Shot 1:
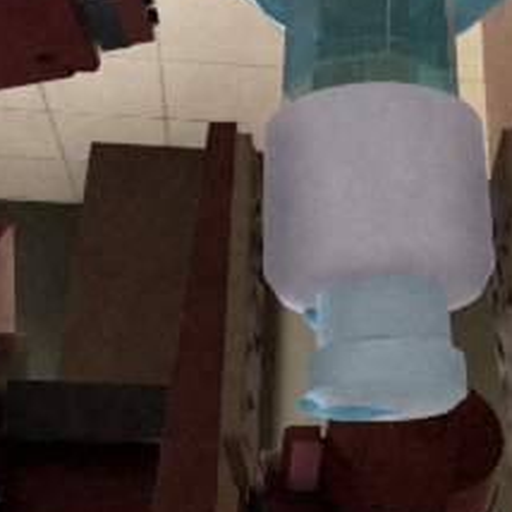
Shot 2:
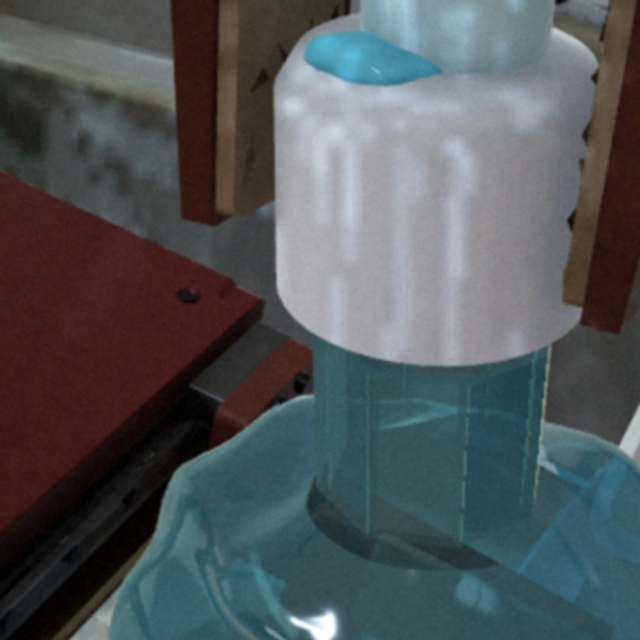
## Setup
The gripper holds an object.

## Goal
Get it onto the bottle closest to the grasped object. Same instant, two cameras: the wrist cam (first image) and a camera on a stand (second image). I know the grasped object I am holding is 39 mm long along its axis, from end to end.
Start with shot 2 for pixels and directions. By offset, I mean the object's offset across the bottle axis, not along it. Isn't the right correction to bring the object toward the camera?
No
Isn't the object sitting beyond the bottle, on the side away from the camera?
No
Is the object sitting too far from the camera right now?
No
